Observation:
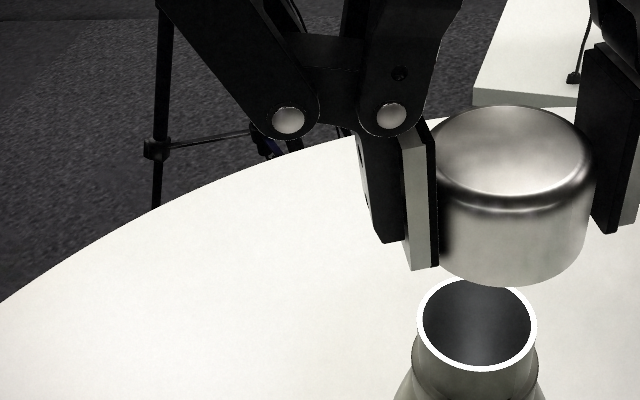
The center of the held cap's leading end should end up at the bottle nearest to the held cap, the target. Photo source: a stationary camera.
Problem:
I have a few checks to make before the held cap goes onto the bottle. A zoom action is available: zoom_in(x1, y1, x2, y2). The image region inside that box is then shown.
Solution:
zoom_in(290, 50, 640, 400)
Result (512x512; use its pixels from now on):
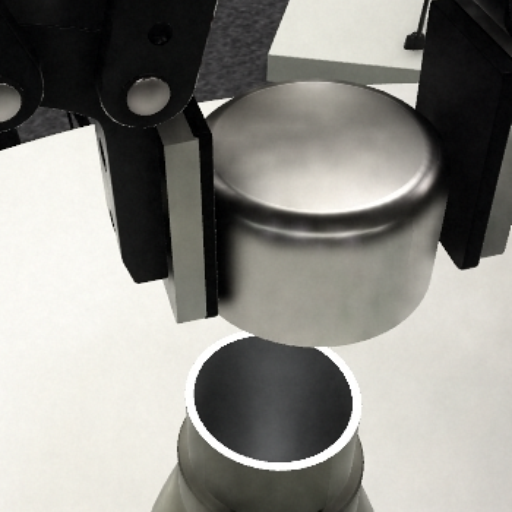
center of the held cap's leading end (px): (305, 263)
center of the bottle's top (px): (271, 394)
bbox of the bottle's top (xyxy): [185, 329, 361, 470]
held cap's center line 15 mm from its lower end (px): (310, 197)
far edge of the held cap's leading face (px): (310, 187)
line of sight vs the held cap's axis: 44°
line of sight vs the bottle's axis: 36°
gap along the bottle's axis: 29 mm
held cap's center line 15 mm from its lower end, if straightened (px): (311, 197)
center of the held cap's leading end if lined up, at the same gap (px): (277, 290)
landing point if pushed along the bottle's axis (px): (296, 368)

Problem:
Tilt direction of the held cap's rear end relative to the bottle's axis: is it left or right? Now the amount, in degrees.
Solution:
1° left

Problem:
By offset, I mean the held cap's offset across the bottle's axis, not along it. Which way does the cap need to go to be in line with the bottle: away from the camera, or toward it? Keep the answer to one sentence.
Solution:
It needs to go toward the camera.

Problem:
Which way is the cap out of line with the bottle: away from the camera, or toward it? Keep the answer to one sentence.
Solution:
It is out of line away from the camera.

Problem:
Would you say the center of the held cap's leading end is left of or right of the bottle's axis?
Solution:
right
